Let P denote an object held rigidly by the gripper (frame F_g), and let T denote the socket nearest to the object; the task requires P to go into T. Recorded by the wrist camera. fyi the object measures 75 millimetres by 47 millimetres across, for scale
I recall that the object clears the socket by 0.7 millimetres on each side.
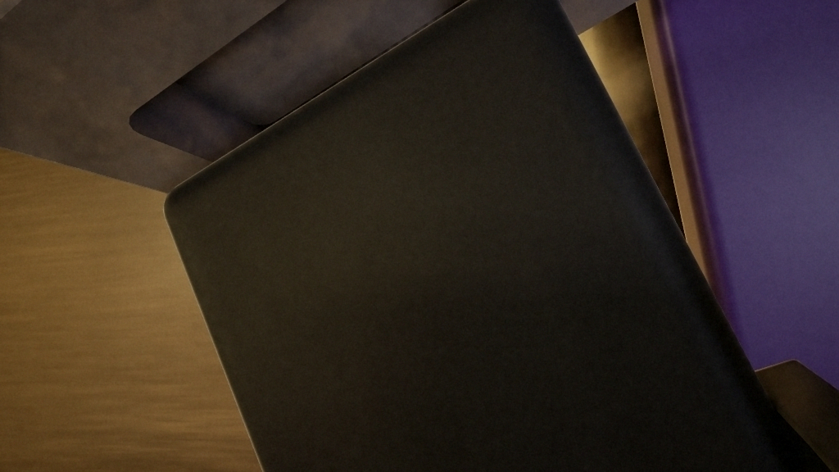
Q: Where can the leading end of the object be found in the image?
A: (371, 119)
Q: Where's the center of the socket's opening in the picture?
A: (352, 75)
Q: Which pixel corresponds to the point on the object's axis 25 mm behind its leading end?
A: (422, 231)
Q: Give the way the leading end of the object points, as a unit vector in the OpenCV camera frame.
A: [-0.41, -0.90, 0.12]
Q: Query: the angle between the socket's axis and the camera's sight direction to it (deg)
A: 53
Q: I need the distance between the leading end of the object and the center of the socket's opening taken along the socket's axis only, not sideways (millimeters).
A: 11.2
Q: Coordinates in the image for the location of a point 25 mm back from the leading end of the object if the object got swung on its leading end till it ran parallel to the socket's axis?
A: (416, 228)
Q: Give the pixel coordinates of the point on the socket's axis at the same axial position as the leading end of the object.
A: (370, 119)
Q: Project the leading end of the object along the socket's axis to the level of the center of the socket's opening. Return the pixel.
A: (353, 76)
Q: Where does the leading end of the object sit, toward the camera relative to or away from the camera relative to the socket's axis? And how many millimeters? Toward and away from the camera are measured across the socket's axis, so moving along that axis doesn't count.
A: 0.3 mm away
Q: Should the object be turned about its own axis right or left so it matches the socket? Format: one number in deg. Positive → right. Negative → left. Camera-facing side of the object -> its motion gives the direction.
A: +1
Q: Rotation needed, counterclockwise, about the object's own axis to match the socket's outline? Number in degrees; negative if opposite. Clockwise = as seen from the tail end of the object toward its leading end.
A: -1
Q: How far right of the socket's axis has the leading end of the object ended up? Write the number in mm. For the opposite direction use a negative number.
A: +0.1
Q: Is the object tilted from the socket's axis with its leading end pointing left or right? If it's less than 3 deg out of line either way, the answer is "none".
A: none
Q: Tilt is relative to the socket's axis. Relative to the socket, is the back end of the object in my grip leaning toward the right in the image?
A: Yes
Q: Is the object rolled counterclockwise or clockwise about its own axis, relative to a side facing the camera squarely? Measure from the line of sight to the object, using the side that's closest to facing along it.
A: counterclockwise
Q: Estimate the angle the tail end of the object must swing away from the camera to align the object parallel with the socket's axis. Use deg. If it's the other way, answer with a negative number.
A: -10
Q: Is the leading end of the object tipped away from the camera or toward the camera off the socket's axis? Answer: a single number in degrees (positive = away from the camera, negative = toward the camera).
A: -10
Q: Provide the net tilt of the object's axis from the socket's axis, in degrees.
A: 10
